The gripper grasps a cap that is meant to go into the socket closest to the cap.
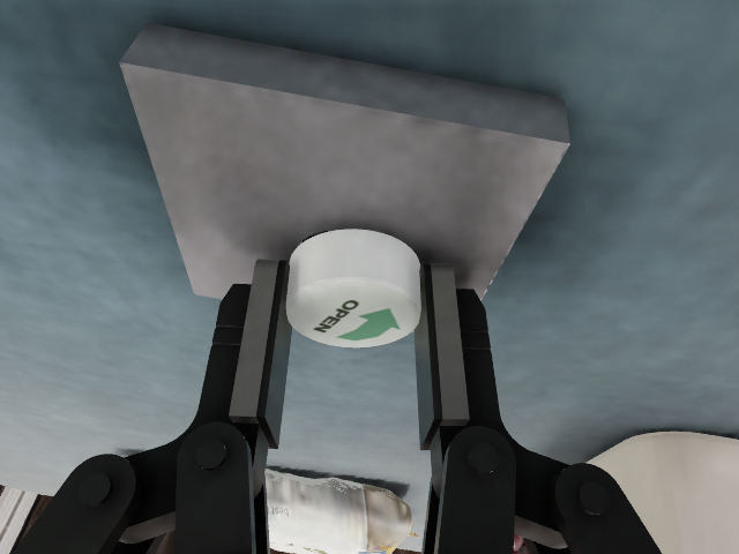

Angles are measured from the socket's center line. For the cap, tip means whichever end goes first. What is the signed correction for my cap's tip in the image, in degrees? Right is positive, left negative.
7.2°
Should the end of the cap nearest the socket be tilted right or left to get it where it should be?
right
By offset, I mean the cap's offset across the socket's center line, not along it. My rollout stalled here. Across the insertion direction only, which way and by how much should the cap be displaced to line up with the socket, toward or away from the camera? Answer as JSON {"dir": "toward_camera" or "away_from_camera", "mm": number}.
{"dir": "away_from_camera", "mm": 3.7}
